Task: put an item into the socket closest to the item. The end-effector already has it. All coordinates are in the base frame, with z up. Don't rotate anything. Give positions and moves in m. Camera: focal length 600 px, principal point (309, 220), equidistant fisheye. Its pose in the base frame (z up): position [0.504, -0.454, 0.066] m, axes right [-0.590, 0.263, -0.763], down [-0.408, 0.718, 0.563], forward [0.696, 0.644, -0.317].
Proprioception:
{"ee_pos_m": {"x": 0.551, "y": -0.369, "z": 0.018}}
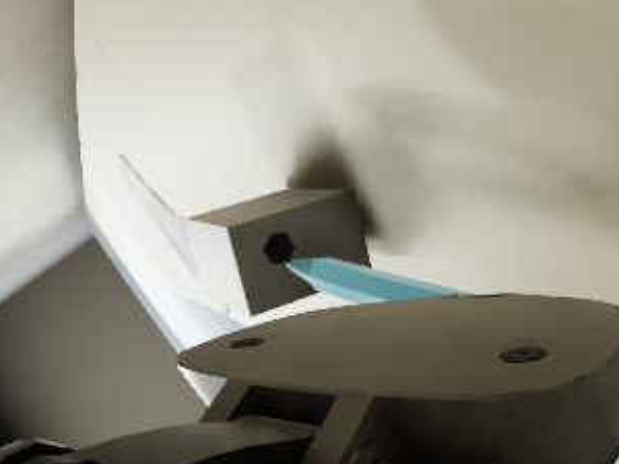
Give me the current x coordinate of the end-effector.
0.551 m

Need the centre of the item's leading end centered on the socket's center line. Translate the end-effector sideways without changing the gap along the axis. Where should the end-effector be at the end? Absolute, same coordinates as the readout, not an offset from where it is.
{"x": 0.551, "y": -0.370, "z": 0.014}
